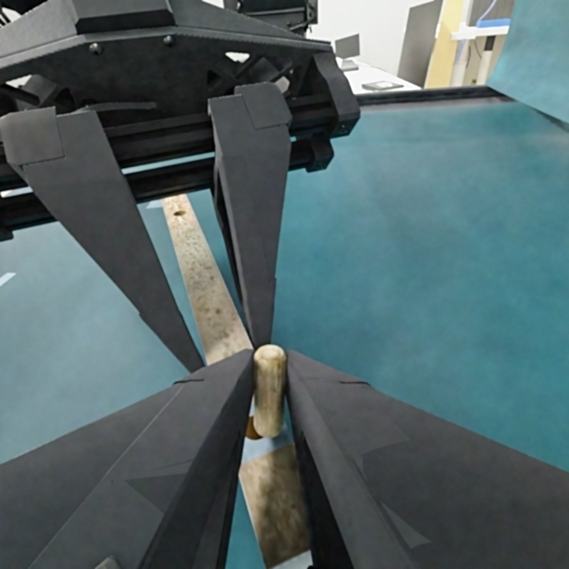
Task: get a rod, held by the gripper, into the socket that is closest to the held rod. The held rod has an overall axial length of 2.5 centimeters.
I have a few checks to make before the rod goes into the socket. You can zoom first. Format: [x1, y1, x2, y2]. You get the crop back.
[160, 320, 330, 490]
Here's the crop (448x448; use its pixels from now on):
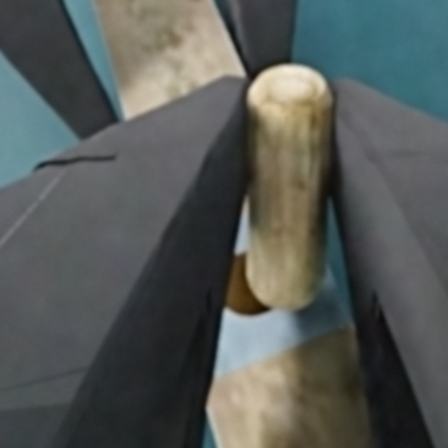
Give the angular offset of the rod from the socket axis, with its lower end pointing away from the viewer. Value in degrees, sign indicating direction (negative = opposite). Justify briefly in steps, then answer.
Lower end at (286, 286)
20 mm back along its center line: (289, 127)
If it were straight, that would be at (265, 162)
The difference has a component of 33.8 px away from the viewer
At about 8.48 px/mm, that's 33.8 / 8.48 = 4.0 mm
Its rear end leans asin(4.0 / 20) = 12° that way, so its lower end points toward the viewer
Final answer: -12
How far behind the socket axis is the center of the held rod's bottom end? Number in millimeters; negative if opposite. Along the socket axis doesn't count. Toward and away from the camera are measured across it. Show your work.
Lower end at (286, 286), socket at (253, 282)
Gap along the axis ≈ 2.9 mm
Pushed straight in, it lands at (289, 302)
Its miss has a component of 28.1 px toward the viewer
Scale that way ≈ 8.53 px/mm
Offset = 28.1 / 8.53 = 3.3 mm
Final answer: -3.3
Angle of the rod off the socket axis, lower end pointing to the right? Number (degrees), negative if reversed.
-8
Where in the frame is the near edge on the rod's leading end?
(294, 316)
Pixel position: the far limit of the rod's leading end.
(279, 258)
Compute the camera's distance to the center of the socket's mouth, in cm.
11.0 cm
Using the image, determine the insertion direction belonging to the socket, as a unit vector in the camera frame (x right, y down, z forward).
[0.07, 0.80, 0.59]
